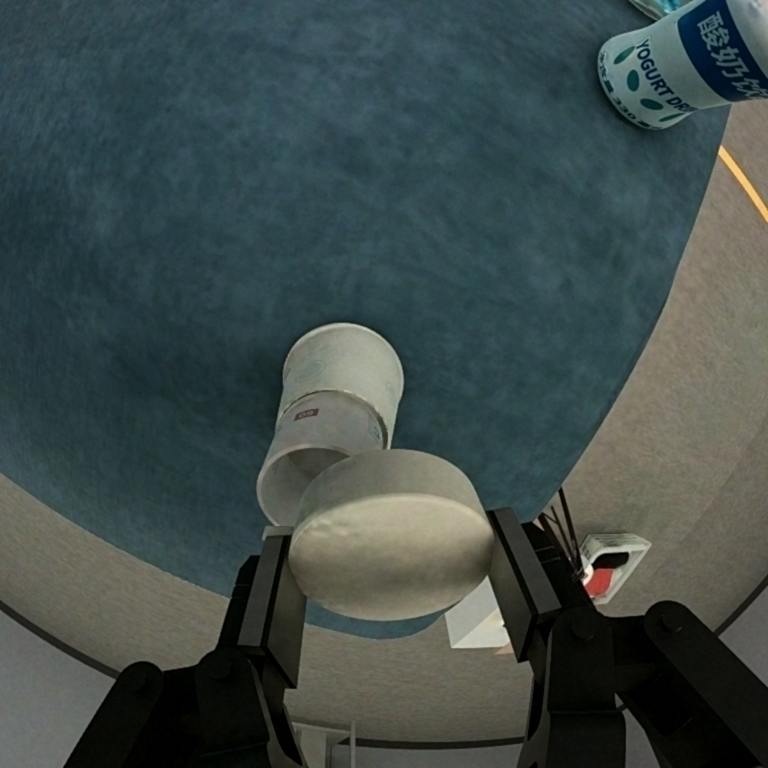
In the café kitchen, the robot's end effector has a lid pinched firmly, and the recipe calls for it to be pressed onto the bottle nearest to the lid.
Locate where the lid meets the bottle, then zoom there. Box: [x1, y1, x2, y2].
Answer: [180, 240, 650, 710]
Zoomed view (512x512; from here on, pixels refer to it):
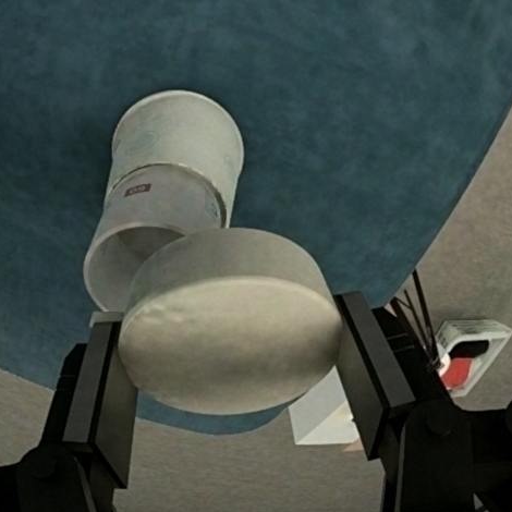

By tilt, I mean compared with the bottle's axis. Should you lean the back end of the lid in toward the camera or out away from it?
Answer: toward

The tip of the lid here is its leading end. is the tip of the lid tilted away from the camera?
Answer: no

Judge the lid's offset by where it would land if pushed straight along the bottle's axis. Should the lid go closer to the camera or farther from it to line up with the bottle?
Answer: Farther

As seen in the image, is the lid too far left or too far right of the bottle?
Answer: Too far right

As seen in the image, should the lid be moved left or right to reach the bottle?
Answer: Left

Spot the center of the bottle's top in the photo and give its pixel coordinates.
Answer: (152, 282)

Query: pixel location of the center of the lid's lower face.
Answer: (227, 306)

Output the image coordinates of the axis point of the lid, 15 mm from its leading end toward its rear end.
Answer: (232, 349)

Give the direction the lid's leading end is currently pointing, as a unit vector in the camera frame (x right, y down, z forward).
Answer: [-0.06, -0.43, 0.90]

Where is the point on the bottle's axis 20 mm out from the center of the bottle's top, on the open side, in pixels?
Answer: (146, 322)

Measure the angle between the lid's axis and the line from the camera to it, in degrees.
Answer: 46°

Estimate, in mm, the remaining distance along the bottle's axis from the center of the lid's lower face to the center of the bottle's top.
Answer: 27 mm

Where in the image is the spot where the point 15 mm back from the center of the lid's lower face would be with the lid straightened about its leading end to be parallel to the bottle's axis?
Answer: (230, 346)

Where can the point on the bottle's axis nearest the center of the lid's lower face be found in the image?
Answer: (143, 338)
